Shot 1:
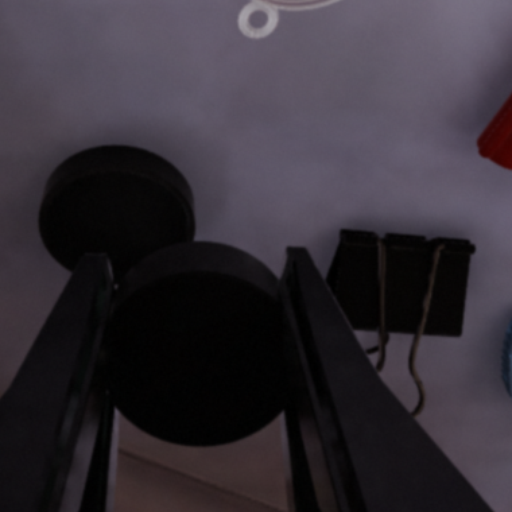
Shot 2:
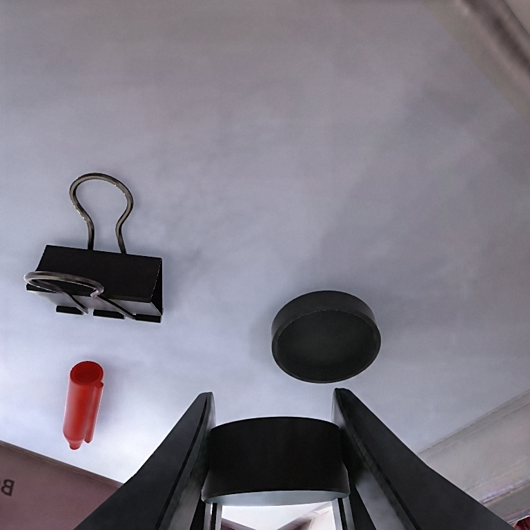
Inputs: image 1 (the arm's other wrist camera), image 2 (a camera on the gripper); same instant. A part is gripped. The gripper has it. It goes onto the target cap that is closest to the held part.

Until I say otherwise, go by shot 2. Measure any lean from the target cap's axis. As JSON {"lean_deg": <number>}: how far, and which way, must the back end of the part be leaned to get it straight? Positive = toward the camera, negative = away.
{"lean_deg": 20}
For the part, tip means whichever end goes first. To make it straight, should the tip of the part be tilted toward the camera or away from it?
The tip should be tilted 20° away from the camera.
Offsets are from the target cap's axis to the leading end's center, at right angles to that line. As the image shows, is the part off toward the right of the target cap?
No
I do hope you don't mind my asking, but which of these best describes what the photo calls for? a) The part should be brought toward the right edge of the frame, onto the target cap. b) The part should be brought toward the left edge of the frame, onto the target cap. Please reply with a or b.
a
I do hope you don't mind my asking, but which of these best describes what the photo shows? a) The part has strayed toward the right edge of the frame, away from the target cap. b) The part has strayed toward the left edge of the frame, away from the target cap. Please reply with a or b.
b
